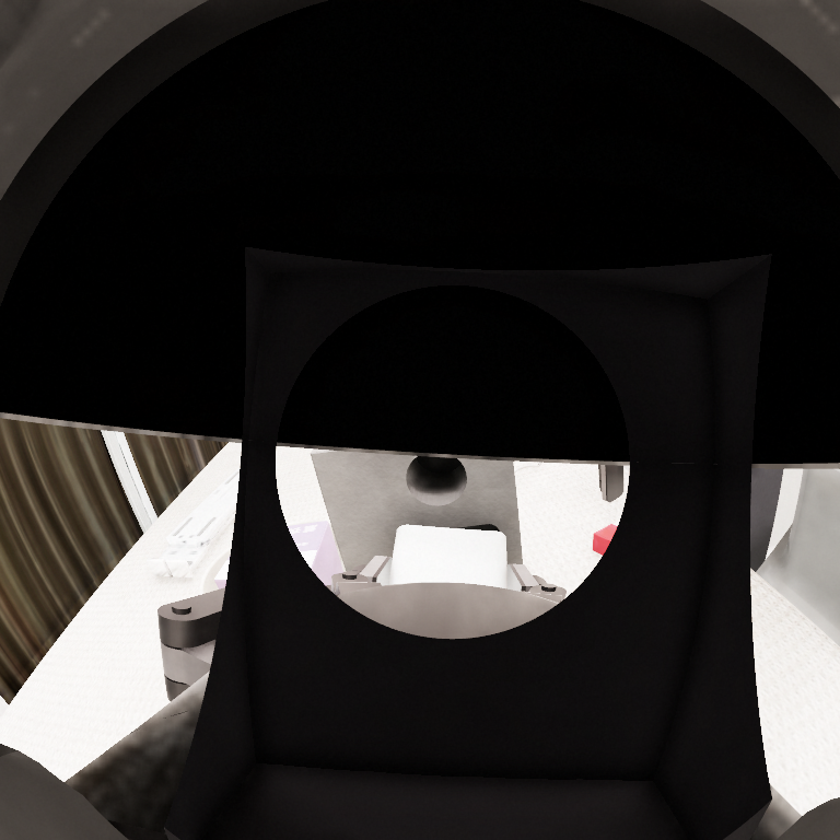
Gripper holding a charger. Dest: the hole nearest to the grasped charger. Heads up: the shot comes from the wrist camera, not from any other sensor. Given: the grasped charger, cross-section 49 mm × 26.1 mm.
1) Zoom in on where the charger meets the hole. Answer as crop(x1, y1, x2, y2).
crop(390, 460, 570, 640)
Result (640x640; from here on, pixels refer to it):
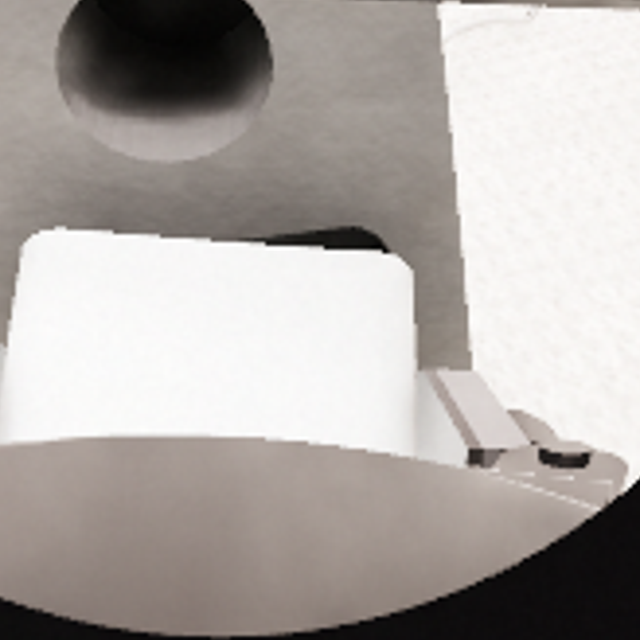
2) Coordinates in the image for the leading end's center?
(214, 295)
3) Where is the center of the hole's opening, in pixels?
(212, 328)
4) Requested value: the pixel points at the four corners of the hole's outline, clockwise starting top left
(11, 264), (386, 221), (405, 384), (51, 421)
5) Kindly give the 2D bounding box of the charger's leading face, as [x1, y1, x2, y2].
[21, 222, 419, 357]
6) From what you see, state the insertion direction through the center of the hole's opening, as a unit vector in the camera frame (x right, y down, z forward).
[0.09, -0.30, 0.95]
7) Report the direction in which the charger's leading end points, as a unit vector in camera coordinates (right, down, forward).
[0.10, -0.66, 0.75]
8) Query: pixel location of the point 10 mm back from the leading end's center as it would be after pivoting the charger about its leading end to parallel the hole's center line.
(211, 340)
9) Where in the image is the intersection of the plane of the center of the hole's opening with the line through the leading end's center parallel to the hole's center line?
(215, 269)
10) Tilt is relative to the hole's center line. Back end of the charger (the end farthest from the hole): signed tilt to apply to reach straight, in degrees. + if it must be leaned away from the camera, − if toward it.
-24°
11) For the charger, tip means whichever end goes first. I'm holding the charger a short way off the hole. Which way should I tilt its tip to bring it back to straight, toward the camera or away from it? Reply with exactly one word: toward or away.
away
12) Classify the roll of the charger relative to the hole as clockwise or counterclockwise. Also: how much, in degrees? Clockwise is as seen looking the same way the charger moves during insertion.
13° clockwise
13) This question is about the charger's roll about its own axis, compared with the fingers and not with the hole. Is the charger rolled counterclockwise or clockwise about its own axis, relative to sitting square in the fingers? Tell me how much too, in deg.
1° clockwise
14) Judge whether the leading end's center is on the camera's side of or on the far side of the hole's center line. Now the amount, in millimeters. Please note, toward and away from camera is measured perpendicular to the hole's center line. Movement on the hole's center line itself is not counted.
9.6 mm to the camera's side
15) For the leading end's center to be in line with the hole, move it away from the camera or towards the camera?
away
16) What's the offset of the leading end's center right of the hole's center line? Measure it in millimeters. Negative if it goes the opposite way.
0.0
